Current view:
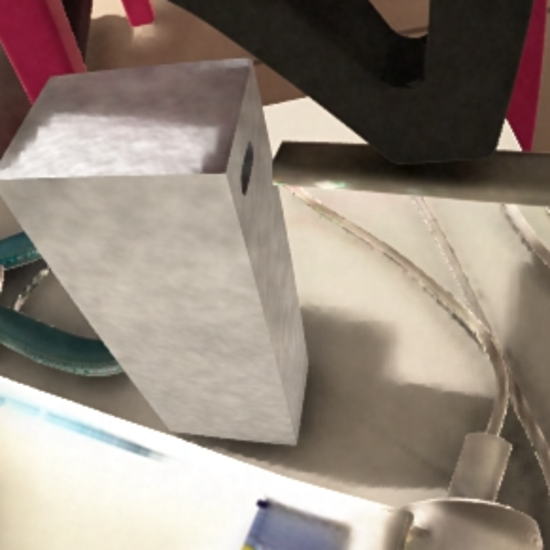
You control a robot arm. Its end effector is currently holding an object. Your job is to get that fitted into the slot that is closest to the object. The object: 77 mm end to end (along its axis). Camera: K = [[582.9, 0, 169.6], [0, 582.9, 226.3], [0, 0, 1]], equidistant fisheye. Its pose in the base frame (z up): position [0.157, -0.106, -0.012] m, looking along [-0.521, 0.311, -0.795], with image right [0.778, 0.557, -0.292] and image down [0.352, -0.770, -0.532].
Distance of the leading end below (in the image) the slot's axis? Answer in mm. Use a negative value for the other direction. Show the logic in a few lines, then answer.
Leading end at (272, 162), slot at (247, 167)
Gap along the axis ≈ 3.2 mm
Pushed straight in, it lands at (249, 162)
Its miss has a component of 4.8 px toward the top of the picture
Scale that way ≈ 7.15 px/mm
Offset = 4.8 / 7.15 = 0.7 mm
Answer: -0.7
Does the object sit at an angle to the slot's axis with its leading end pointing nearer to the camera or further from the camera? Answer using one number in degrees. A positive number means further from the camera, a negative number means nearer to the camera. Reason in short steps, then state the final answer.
If it were straight, the object would be seen about 79° from end-on
It's seen about 75° from end-on
Its tail end leans 79 - 75 = 4° nearer to the camera, so its leading end points further from the camera
Answer: +4
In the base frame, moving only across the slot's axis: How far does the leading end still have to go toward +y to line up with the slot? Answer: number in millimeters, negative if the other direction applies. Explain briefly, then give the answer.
Move toward the bottom of the picture ≈ 0.7 mm, along [0.32, -0.72, -0.62]
Move further from the camera ≈ -1.7 mm, along [-0.25, 0.57, -0.79]
y: 0.7 × -0.72 + -1.7 × 0.57 = -1.5 mm
Answer: -1.5
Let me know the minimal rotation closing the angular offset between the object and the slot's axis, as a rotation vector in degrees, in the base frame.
[-1, 2, 4]
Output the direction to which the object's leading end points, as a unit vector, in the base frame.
[-0.94, -0.34, -0.05]
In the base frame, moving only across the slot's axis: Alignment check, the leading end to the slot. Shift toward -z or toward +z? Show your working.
Move toward the bottom of the picture ≈ 0.7 mm, along [0.32, -0.72, -0.62]
Move further from the camera ≈ -1.7 mm, along [-0.25, 0.57, -0.79]
z: 0.7 × -0.62 + -1.7 × -0.79 = 0.9 mm
Answer: +z
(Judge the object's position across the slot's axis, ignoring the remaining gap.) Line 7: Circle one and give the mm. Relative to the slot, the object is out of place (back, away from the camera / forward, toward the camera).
Back, away from the camera, 1.7 mm
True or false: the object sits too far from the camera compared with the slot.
True
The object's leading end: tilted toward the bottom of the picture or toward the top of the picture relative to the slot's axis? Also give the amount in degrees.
up, 1°
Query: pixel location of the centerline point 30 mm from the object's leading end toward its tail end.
(489, 168)
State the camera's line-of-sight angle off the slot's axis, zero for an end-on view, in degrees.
77°
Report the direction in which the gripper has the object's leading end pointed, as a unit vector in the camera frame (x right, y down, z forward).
[-0.91, -0.05, 0.42]
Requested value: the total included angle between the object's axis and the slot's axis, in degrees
5°
